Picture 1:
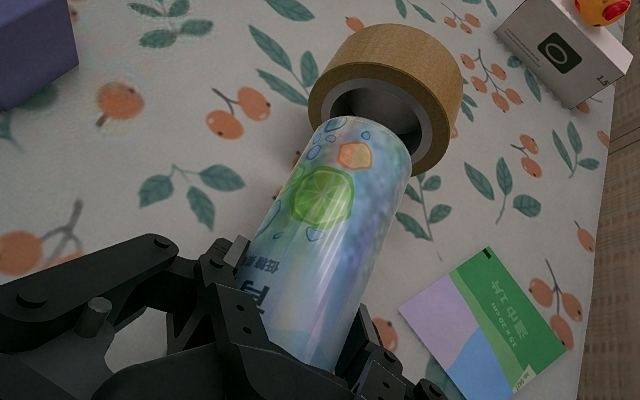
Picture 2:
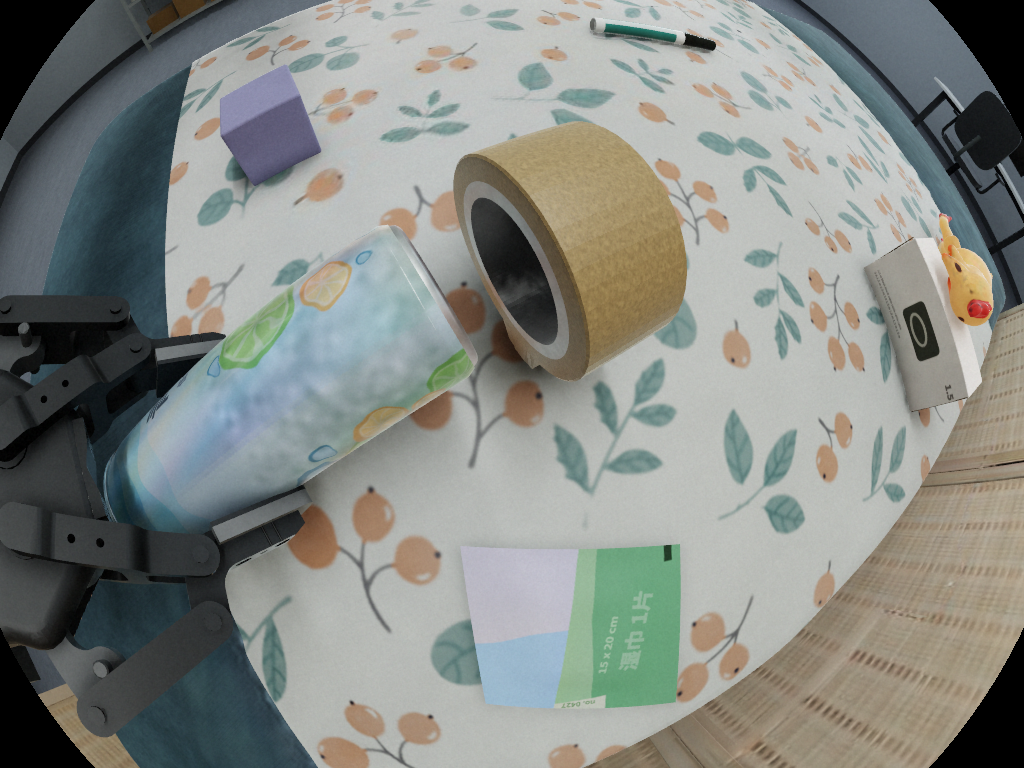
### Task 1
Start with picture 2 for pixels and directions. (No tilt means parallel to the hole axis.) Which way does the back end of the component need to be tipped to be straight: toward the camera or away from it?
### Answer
The back end needs to be tipped toward the camera.
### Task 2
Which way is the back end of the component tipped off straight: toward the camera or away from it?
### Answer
The back end is tipped away from the camera.
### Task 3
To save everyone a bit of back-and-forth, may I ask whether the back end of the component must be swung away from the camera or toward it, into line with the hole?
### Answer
Toward
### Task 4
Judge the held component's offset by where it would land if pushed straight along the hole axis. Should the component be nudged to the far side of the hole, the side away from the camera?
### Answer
Yes
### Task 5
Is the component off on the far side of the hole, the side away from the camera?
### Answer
No
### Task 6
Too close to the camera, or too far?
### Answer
Too close.
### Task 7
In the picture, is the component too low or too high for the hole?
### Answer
It's too high in the picture.
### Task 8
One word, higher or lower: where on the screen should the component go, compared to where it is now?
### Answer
lower
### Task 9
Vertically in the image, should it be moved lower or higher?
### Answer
Lower
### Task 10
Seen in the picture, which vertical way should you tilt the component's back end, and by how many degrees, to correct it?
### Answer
Up, 4°
